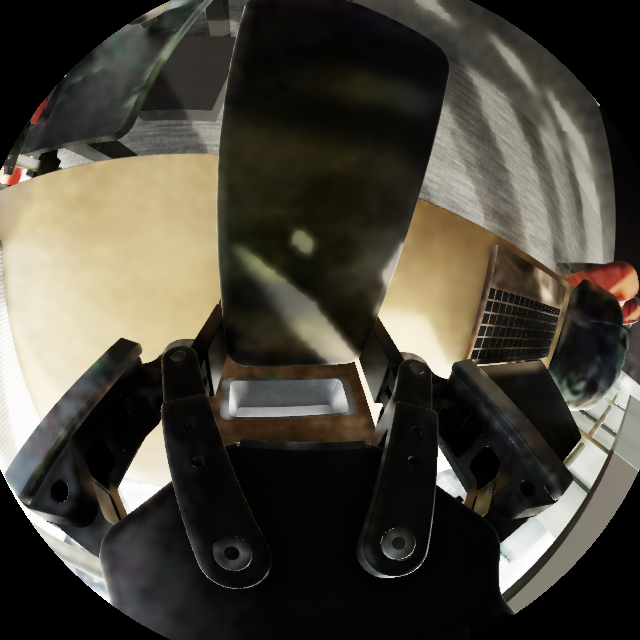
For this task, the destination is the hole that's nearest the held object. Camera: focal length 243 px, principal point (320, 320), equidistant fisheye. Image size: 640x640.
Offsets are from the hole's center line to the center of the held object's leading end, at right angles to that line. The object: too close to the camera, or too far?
Too far
